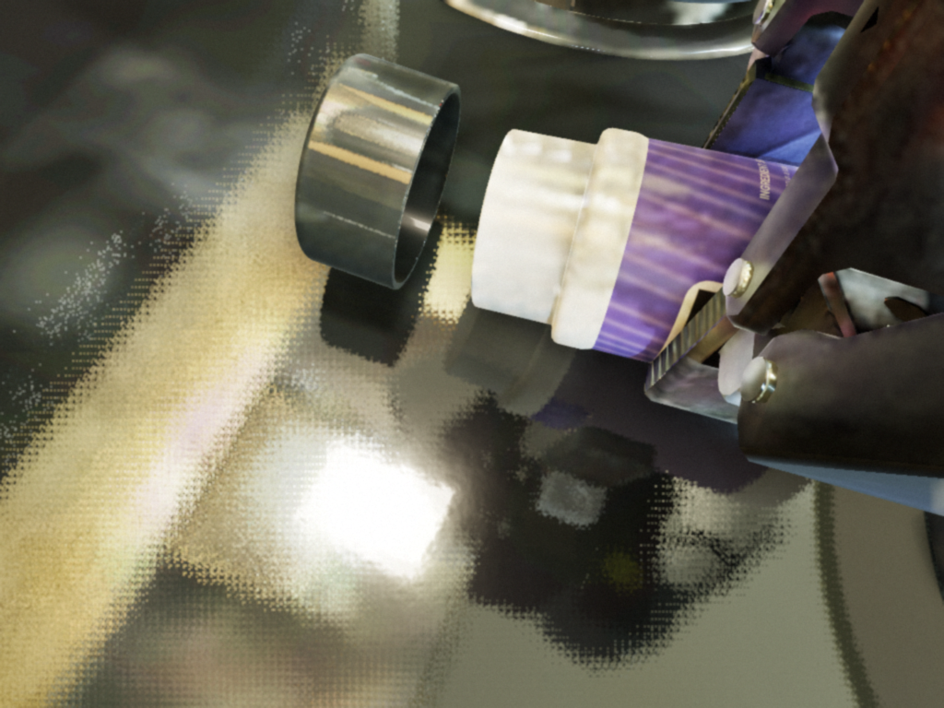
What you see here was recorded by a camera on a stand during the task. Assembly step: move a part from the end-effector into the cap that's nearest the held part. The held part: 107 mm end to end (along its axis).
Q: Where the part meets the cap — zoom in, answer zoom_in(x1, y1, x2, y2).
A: zoom_in(170, 0, 680, 510)
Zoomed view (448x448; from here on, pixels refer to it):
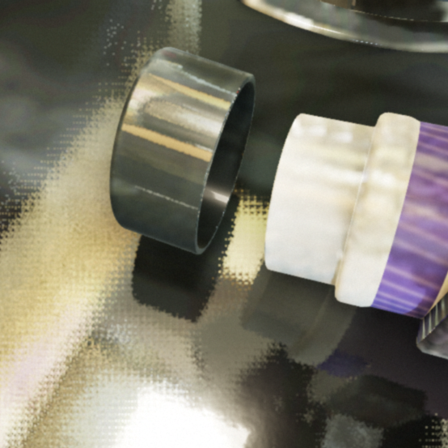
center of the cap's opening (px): (226, 169)
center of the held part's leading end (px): (285, 194)
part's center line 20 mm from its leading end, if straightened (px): (360, 221)
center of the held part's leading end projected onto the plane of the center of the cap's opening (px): (226, 173)
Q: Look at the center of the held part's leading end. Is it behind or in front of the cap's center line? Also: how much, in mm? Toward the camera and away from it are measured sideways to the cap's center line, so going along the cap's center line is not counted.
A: 1.5 mm behind
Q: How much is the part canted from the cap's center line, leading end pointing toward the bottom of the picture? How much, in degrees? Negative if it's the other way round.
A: 7
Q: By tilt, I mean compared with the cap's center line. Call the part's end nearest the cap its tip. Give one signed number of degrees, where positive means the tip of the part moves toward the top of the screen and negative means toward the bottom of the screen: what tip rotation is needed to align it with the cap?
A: 7
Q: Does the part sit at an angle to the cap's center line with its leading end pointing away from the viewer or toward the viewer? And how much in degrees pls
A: 7° away
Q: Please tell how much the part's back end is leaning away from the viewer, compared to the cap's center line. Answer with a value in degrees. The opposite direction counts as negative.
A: -7
